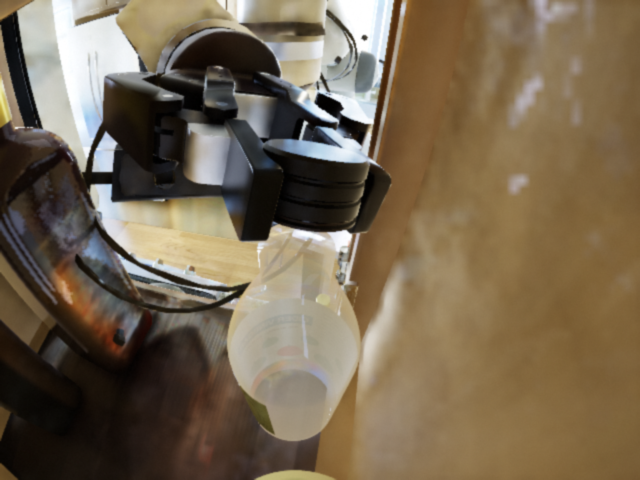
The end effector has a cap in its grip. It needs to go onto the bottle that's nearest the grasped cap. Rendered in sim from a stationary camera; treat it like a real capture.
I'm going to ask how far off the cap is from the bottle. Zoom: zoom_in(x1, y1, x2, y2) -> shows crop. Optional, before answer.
zoom_in(200, 90, 400, 290)
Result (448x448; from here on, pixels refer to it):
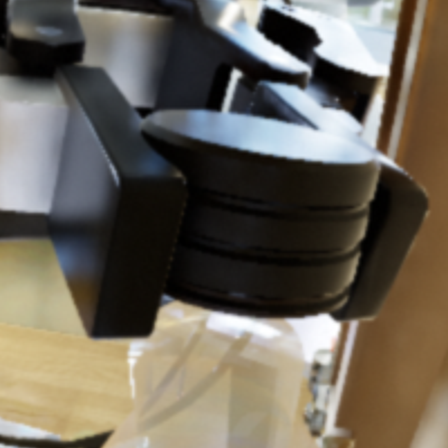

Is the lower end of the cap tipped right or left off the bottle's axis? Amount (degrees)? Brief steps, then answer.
Lower end at (236, 269)
10 mm back along its center line: (250, 195)
If it were straight, that would be at (241, 205)
The difference has a component of 9.0 px right
At about 8.18 px/mm, that's 9.0 / 8.18 = 1.1 mm
Its top leans asin(1.1 / 10) = 6° that way, so its lower end points left
Answer: 6° left

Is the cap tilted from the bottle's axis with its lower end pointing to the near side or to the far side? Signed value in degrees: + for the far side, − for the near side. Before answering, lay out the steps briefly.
If it were straight, the cap would be seen about 51° from end-on
It's seen about 70° from end-on
Its top leans 70 - 51 = 19° to the far side, so its lower end points to the near side
Answer: -19

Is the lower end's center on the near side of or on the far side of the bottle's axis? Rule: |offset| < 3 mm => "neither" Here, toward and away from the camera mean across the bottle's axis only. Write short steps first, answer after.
Lower end at (236, 269), bottle at (217, 351)
Gap along the axis ≈ 14.3 mm
Pushed straight on, it lands at (232, 347)
Its miss has a component of 5.1 px to the far side
Scale that way ≈ 4.99 px/mm
Offset = 5.1 / 4.99 = 1.0 mm
Answer: neither
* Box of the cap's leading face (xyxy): [123, 231, 348, 320]
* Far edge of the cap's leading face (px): (234, 234)
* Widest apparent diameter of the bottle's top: 177 px
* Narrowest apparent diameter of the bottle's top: 127 px
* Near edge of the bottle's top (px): (213, 421)
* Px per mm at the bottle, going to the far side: 5.0
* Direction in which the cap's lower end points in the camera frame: [-0.18, 0.89, 0.43]
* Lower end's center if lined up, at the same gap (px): (220, 274)
